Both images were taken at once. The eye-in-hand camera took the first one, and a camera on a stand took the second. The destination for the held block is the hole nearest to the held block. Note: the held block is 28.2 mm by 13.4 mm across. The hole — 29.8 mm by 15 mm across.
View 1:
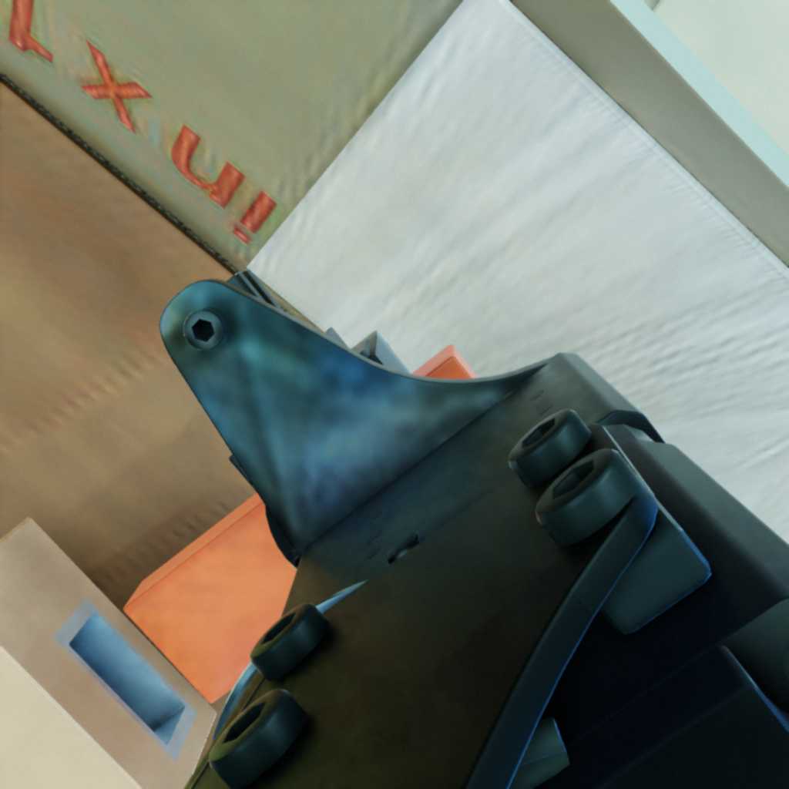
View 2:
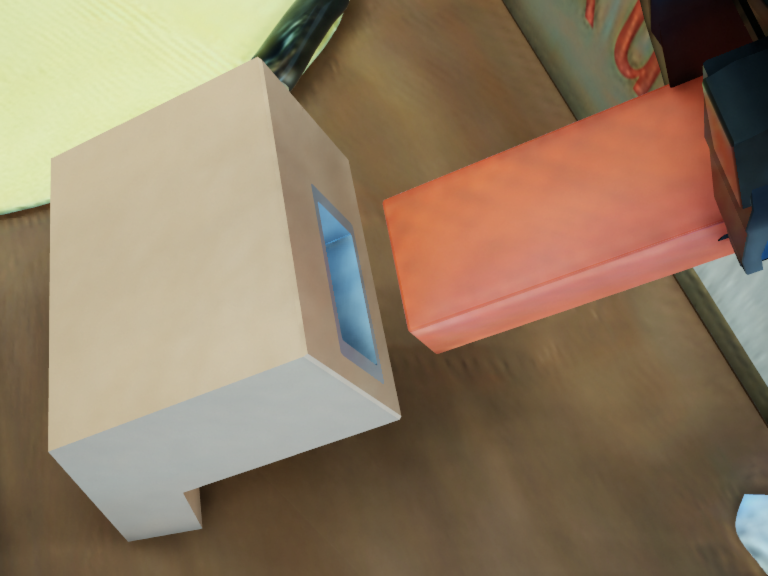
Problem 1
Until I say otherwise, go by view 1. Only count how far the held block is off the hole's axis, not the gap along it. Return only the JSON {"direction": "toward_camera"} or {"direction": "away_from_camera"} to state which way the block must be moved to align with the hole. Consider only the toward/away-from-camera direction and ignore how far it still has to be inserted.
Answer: {"direction": "toward_camera"}

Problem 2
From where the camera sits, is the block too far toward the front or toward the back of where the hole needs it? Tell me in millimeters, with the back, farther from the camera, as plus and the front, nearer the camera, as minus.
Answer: +4.4 mm
